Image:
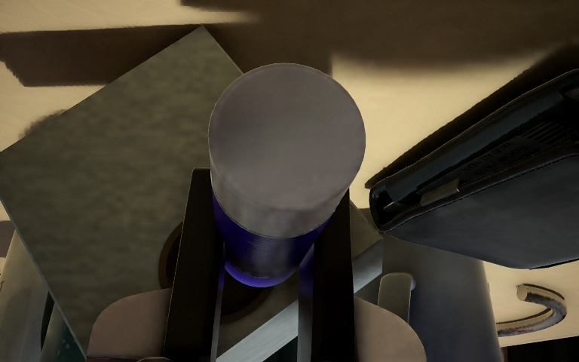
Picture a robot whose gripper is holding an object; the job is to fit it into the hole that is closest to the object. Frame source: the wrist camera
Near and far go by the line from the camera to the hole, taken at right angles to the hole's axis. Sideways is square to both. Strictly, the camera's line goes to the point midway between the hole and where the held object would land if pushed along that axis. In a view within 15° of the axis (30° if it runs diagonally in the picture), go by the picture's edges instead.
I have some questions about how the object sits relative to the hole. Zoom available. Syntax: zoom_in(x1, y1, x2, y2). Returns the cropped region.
zoom_in(100, 0, 450, 350)
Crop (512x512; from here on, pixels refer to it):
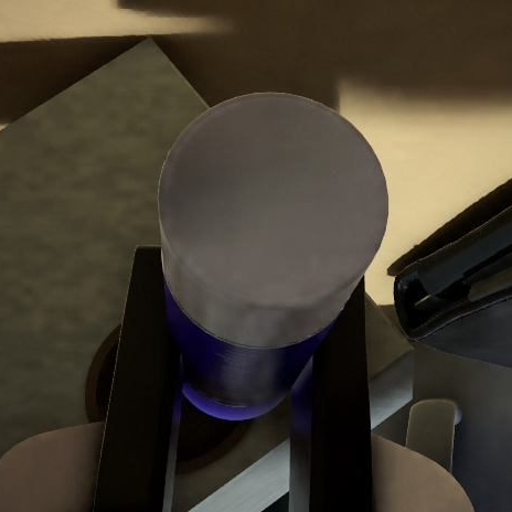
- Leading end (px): (235, 356)
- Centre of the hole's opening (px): (172, 385)
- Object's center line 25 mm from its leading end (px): (245, 317)
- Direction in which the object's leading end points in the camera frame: [-0.09, 0.29, 0.95]
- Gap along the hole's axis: 6.1 mm
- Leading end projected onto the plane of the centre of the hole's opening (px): (241, 369)
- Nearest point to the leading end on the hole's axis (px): (163, 372)
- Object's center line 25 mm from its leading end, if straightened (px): (204, 289)
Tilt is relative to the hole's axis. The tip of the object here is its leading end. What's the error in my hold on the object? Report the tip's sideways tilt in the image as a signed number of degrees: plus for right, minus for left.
-6°
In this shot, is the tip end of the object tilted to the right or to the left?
It's tilted to the left.
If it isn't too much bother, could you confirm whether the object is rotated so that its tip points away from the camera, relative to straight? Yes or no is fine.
Yes
